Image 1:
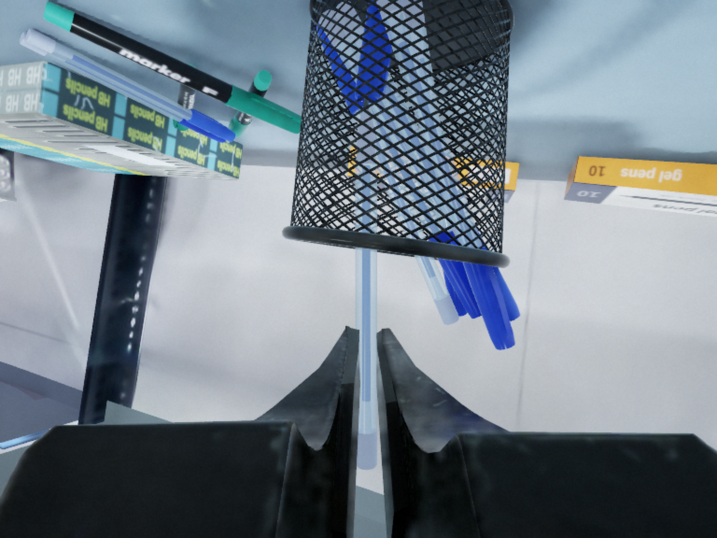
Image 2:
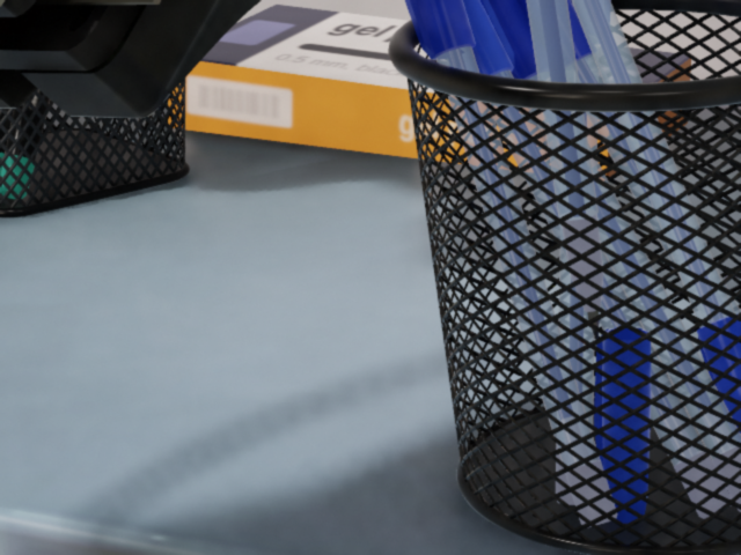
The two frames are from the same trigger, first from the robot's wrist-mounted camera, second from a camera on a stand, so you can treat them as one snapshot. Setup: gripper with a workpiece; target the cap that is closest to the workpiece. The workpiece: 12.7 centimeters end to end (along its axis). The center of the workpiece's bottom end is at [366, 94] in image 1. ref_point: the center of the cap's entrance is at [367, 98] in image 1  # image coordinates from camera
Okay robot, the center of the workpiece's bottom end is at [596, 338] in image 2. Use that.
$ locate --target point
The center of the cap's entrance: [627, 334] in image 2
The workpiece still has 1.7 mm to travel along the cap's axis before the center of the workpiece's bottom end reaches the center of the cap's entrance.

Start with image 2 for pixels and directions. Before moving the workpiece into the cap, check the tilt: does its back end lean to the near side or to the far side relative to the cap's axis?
Far side
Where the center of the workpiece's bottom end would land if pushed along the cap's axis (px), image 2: [596, 346]
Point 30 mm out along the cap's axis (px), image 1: [356, 180]
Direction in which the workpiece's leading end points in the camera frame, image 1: [0.00, -1.00, 0.02]
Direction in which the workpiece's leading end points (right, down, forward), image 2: [0.16, 0.95, 0.26]
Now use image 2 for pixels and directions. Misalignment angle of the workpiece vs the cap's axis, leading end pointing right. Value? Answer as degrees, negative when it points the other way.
+8.0
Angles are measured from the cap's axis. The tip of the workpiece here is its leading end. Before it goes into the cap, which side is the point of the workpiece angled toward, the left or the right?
It's angled toward the right.
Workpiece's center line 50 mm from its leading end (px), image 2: [559, 87]
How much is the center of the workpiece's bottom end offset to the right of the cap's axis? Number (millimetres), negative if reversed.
-5.8
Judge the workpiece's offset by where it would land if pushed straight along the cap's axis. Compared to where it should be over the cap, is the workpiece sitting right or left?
left
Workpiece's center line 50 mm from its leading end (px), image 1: [366, 238]
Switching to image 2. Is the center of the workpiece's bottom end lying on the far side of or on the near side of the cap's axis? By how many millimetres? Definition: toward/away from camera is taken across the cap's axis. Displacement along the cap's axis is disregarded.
Near side, 7.3 mm
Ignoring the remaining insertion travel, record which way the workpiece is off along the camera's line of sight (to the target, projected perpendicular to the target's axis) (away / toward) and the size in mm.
Toward, 7.3 mm
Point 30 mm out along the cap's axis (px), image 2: [627, 187]
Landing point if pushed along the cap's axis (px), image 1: [366, 89]
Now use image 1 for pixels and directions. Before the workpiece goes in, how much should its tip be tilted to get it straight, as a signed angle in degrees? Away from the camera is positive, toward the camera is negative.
-3.6°
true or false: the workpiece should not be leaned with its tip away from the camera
true
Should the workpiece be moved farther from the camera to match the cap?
Yes
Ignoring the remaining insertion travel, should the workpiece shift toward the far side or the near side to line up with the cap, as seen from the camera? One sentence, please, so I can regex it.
It should shift toward the far side.
